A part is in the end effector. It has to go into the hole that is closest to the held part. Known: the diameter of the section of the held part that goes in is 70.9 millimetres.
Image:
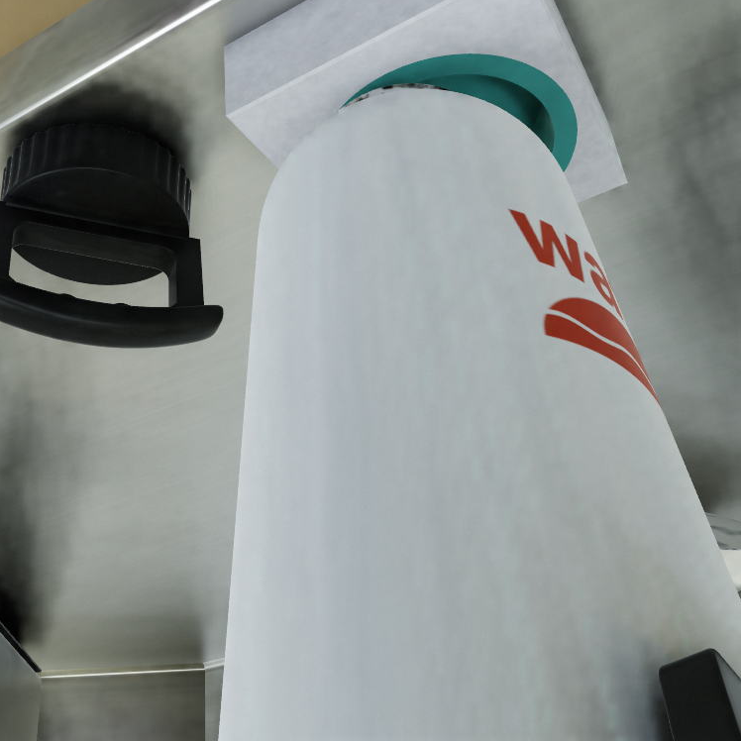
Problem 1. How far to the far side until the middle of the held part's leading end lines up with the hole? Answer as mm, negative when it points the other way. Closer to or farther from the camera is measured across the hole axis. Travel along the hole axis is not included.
11.1
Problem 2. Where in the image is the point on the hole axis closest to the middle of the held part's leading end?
(452, 189)
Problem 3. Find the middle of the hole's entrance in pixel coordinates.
(446, 158)
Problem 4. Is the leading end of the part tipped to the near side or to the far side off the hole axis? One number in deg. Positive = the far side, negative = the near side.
18
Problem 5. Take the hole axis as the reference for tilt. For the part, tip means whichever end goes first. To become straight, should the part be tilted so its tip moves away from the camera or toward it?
It should be tilted so its tip moves toward the camera.
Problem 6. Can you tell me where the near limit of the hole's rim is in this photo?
(434, 77)
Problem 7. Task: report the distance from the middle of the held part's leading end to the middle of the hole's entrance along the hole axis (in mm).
13.6 mm
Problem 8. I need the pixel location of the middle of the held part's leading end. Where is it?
(405, 175)
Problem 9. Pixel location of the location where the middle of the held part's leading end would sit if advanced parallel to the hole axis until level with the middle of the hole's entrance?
(400, 144)
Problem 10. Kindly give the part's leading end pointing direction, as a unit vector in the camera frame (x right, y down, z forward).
[-0.04, -0.67, 0.74]
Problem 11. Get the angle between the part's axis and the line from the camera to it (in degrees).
31 degrees
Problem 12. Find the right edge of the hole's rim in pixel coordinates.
(554, 137)
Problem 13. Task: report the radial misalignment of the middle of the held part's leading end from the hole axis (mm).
17.9 mm
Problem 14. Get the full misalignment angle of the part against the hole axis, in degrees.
18 degrees
